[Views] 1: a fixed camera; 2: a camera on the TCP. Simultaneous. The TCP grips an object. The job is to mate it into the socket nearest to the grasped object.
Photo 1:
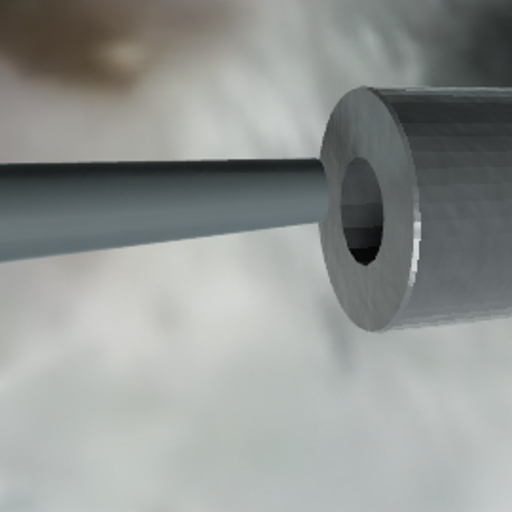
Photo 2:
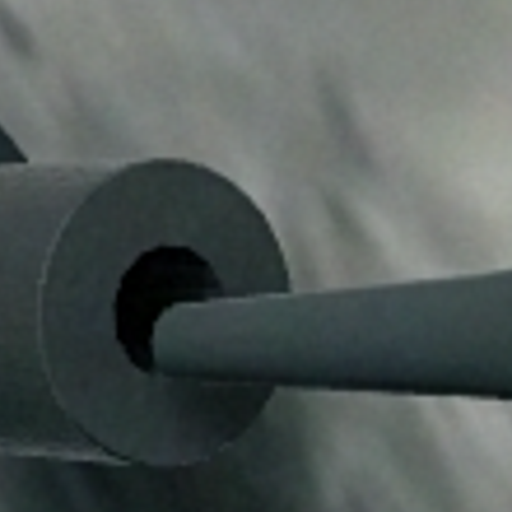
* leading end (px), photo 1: (319, 190)
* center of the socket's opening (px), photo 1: (361, 211)
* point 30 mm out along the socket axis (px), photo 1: (107, 223)
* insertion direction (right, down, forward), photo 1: [0.85, -0.09, 0.51]
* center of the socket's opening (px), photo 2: (170, 312)
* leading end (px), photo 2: (182, 343)
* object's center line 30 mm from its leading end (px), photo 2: (395, 338)
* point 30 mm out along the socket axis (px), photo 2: (358, 317)
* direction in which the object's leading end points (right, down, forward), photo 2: [-0.68, 0.06, 0.73]
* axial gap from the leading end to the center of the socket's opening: 7 mm
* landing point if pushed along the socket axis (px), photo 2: (144, 342)
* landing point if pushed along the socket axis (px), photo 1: (370, 188)
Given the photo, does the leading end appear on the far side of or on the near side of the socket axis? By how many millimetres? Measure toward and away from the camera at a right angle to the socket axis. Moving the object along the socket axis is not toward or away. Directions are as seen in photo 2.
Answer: near side, 3 mm
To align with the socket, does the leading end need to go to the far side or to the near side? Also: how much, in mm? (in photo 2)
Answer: far side, 3 mm
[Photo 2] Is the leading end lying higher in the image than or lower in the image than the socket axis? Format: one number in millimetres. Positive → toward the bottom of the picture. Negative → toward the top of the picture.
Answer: 3
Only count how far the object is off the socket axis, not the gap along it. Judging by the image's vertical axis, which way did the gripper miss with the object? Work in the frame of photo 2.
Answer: Down
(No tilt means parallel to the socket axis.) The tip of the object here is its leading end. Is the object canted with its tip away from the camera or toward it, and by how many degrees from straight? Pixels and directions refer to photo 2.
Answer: Tip toward the camera, 4°
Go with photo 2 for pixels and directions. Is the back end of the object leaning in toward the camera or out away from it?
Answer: away
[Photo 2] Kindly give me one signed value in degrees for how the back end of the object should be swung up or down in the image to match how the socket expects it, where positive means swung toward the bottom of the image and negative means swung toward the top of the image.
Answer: +2°
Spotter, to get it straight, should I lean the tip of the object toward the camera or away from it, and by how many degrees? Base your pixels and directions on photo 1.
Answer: Away from the camera, 4°
